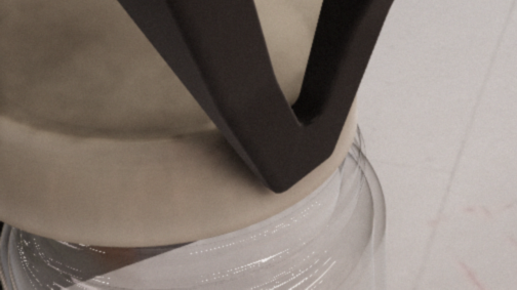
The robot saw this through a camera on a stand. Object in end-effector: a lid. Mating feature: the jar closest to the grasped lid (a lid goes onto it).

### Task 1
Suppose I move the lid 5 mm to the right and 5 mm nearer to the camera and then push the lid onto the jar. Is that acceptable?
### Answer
Not yet. Swing the lid's rear end 4 deg to the left and 3 deg further from the camera, pivoting on its bottom. Then make that move, and slide it straight on.
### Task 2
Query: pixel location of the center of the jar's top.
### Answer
(188, 139)
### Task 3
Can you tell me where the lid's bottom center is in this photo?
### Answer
(159, 109)
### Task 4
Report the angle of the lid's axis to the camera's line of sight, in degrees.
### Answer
55 deg
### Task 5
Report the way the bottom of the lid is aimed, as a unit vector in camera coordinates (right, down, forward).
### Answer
[-0.08, 0.84, 0.53]
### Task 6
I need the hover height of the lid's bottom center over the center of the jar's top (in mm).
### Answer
6 mm
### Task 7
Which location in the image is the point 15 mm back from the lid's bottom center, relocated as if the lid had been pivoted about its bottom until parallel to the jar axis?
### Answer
(149, 47)
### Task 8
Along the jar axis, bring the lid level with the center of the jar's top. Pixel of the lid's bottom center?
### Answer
(162, 131)
